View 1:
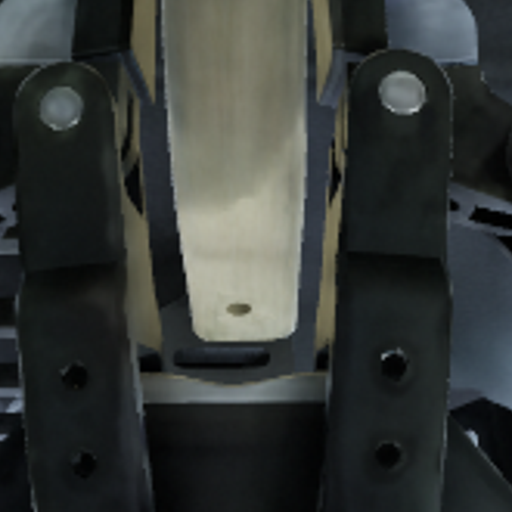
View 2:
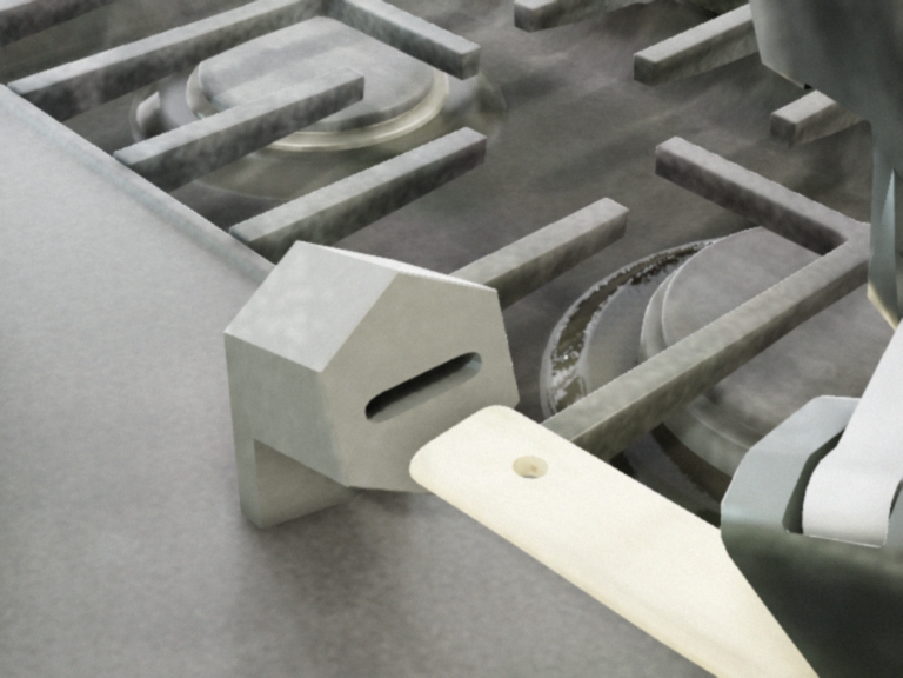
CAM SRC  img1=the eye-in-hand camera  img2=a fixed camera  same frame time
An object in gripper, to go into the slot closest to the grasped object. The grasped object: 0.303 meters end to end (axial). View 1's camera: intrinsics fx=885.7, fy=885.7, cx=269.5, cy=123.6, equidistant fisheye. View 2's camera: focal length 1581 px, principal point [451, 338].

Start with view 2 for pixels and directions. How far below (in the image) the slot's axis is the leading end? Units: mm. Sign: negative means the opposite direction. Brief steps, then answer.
Leading end at [452, 437], slot at [424, 387]
Gap along the axis ≈ 13.5 mm
Pushed straight in, it lands at [411, 419]
Its miss has a component of 35.2 px down in the image
Scale that way ≈ 5.27 px/mm
Offset = 35.2 / 5.27 = 6.7 mm
Answer: +6.7
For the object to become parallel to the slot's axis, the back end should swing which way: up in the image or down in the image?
up
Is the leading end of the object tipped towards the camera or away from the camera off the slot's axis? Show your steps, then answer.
If it were straight, the object would be seen about 38° from end-on
It's seen about 58° from end-on
Its back end leans 58 - 38 = 20° away from the camera, so its leading end points towards the camera
Answer: towards
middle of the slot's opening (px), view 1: [221, 358]
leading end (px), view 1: [245, 332]
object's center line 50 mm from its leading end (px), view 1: [240, 228]
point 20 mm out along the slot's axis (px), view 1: [233, 348]
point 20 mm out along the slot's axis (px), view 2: [486, 411]
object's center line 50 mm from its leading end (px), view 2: [673, 569]
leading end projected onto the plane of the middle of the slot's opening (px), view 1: [236, 340]
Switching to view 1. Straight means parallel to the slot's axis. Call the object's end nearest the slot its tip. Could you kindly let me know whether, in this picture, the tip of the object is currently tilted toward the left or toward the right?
The tip is tilted toward the right.
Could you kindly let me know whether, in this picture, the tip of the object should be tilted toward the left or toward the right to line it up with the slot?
The tip should be tilted toward the left.
